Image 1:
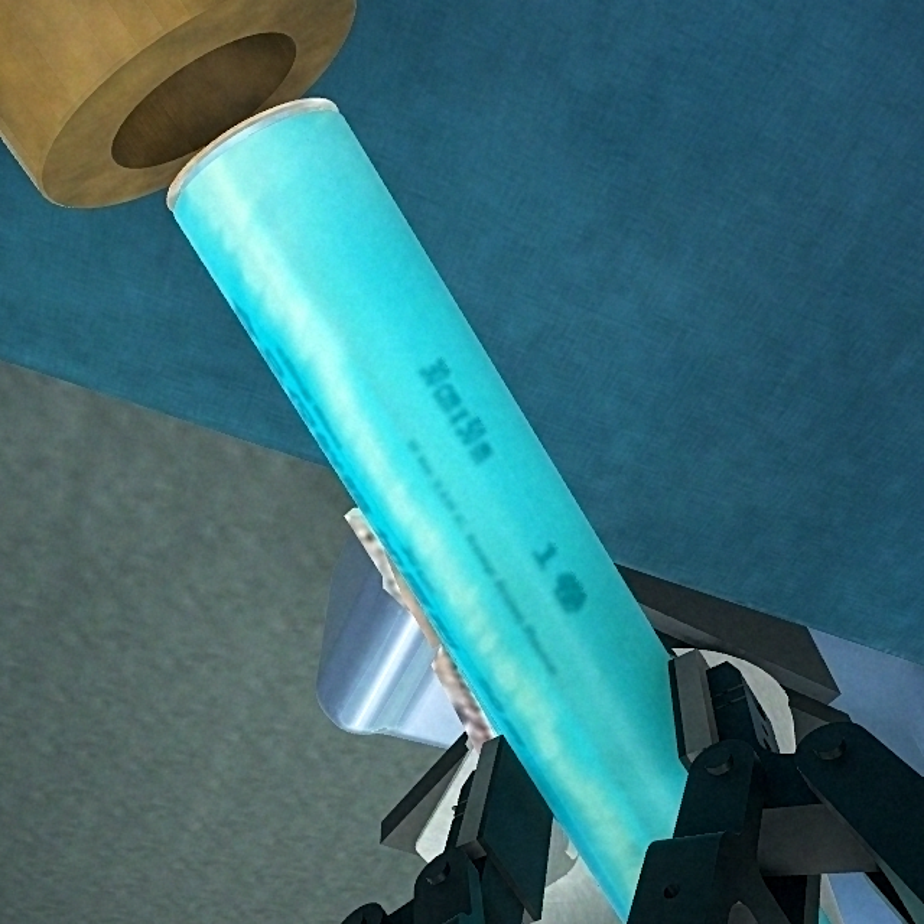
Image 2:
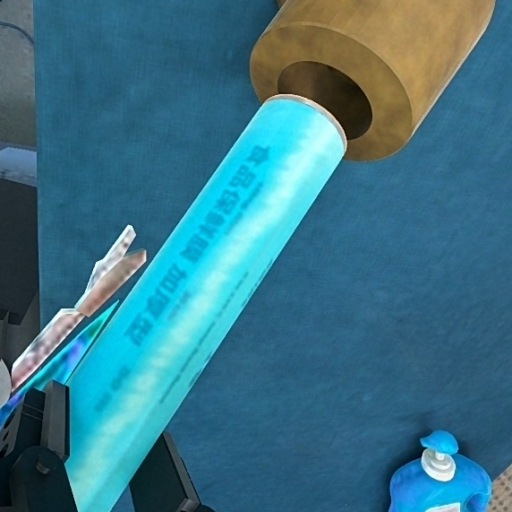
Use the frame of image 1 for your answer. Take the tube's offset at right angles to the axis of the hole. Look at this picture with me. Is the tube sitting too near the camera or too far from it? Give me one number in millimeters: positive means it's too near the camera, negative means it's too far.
-2.4 mm

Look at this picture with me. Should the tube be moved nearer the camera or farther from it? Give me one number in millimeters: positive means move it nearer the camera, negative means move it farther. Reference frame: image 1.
+2.4 mm

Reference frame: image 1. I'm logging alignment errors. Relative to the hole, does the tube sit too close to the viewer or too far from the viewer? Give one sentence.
It sits too far from the viewer.

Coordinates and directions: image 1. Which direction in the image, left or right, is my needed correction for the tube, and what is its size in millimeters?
Left, 1.9 mm

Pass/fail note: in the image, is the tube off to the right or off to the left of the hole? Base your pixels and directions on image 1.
Off to the right

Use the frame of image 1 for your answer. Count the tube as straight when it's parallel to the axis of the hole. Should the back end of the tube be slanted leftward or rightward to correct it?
It should be slanted rightward.

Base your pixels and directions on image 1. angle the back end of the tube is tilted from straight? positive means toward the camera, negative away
+3.7°

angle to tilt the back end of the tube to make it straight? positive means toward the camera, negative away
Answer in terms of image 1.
-3.7°
